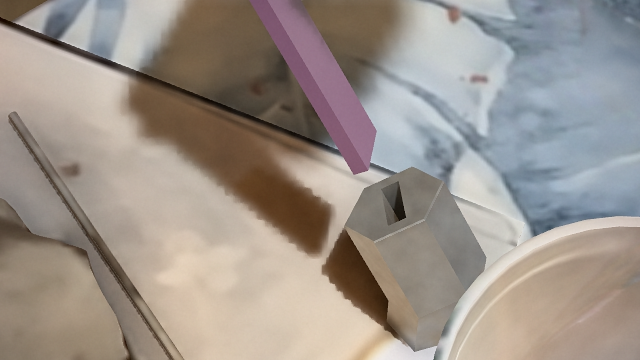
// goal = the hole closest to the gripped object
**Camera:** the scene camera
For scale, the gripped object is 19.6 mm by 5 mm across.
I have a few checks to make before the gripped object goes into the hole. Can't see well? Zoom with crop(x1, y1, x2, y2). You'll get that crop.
crop(100, 0, 460, 360)
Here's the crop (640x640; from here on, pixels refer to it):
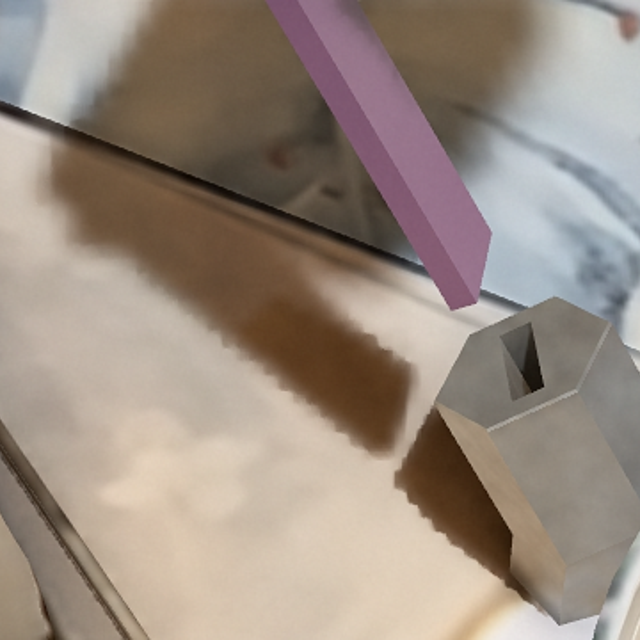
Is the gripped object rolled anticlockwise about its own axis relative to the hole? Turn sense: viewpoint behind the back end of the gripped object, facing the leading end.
No
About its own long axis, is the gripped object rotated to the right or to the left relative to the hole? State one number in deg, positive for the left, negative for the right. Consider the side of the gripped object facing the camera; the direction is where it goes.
+15
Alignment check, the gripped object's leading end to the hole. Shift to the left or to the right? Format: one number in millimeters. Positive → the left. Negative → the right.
+0.4
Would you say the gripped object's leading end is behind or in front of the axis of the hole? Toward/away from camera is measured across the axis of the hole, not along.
In front
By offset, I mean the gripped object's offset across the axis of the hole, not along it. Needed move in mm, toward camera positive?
-8.0 mm
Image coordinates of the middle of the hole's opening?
[521, 361]
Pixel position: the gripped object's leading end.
[471, 271]
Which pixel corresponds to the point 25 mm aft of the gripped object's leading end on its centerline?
[407, 162]
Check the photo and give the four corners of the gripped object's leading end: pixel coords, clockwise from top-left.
[466, 240], [492, 232], [477, 303], [451, 311]
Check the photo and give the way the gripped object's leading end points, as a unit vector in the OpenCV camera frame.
[0.44, 0.73, 0.52]
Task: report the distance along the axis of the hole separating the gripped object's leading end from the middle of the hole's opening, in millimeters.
26.4
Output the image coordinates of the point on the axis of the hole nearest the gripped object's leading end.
[457, 251]
